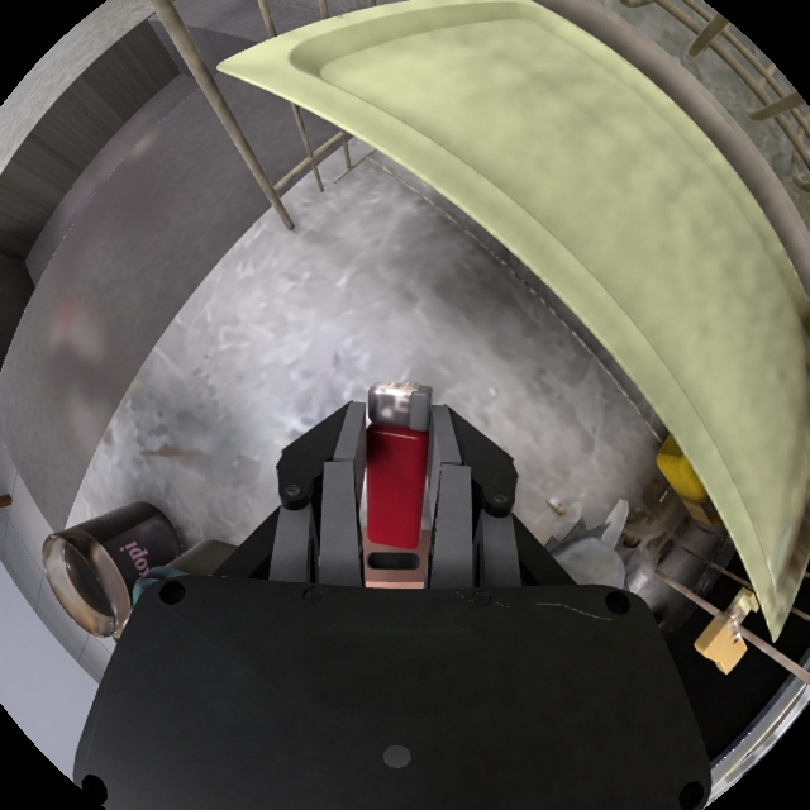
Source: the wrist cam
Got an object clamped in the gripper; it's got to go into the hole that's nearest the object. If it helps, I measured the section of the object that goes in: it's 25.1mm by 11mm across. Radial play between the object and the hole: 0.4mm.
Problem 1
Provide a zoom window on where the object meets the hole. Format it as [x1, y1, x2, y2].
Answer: [280, 370, 550, 640]
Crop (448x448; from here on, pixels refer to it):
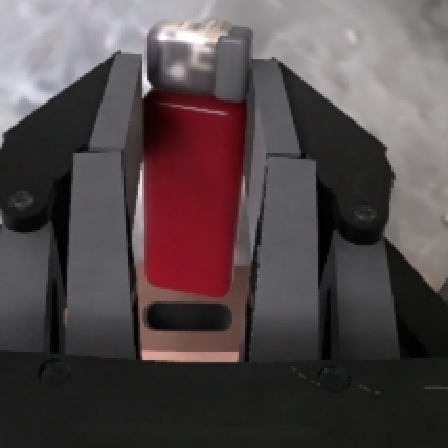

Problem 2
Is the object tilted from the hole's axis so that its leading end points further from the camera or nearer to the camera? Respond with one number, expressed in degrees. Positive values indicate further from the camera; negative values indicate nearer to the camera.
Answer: -0.6

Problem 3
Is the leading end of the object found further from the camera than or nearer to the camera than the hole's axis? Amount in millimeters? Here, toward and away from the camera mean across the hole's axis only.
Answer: nearer, 6.4 mm

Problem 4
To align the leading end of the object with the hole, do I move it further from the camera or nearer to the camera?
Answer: further

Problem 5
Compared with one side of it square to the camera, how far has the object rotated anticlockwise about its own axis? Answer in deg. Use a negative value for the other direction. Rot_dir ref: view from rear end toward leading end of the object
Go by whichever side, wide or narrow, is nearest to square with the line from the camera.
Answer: -12.2

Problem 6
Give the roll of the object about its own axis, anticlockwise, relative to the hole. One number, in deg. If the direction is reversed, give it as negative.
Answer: -14.0

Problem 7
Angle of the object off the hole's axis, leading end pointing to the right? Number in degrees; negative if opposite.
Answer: -0.6

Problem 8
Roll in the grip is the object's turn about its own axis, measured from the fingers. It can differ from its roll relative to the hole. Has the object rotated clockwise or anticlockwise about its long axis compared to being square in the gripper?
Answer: clockwise

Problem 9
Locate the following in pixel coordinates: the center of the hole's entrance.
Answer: (187, 316)

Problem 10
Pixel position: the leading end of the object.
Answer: (188, 285)

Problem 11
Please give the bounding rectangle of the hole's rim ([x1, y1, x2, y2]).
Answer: [146, 302, 228, 330]

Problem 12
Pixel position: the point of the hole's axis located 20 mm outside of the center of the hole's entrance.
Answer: (188, 272)

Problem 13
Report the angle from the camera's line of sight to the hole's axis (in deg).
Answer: 41.7°

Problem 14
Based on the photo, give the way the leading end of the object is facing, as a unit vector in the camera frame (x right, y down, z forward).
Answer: [-0.05, 0.93, 0.37]

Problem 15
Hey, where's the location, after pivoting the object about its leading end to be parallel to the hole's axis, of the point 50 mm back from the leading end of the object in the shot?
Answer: (193, 137)

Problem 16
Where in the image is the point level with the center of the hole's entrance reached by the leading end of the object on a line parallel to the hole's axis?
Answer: (187, 331)
